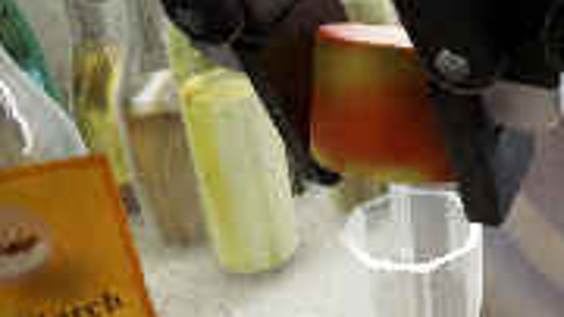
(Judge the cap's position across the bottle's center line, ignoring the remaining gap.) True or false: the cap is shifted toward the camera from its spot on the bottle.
False

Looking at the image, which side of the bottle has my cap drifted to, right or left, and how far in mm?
Left, 2.2 mm

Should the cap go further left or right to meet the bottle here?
right

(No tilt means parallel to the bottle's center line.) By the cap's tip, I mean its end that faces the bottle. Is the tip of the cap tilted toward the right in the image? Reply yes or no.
no

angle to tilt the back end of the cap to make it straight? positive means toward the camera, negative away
+13.8°

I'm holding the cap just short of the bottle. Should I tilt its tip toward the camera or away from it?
Away from the camera.

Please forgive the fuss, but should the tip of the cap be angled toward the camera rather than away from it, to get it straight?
No
